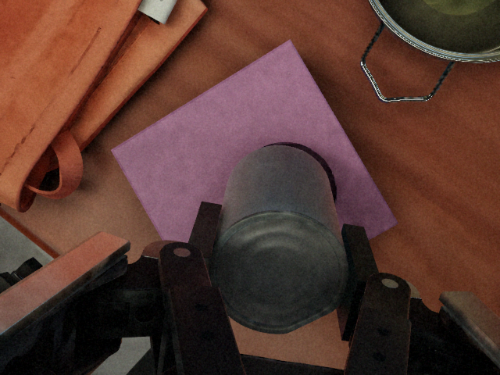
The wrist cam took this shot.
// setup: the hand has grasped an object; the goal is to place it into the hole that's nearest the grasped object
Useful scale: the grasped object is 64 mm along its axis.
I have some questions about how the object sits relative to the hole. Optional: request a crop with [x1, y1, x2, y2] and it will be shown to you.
[110, 90, 370, 350]
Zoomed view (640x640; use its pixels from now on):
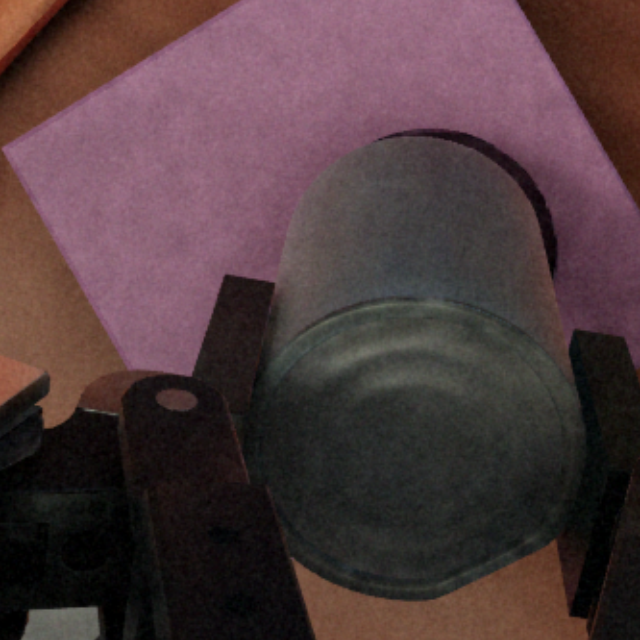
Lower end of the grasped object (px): (413, 257)
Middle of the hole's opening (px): (428, 256)
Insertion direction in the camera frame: [0.12, -0.04, 0.99]
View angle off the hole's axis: 5°
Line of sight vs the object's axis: 23°
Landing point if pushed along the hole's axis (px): (417, 255)

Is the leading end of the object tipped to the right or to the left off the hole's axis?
Left

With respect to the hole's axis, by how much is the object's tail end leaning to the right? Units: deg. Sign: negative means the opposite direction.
4

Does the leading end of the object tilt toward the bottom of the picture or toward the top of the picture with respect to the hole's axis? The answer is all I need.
Up

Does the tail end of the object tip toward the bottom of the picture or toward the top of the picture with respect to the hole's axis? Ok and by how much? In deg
20° down

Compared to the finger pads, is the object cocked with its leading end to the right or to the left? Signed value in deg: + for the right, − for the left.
0

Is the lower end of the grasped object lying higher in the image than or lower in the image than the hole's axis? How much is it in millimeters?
0.2 mm higher
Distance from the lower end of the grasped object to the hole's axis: 2.1 mm
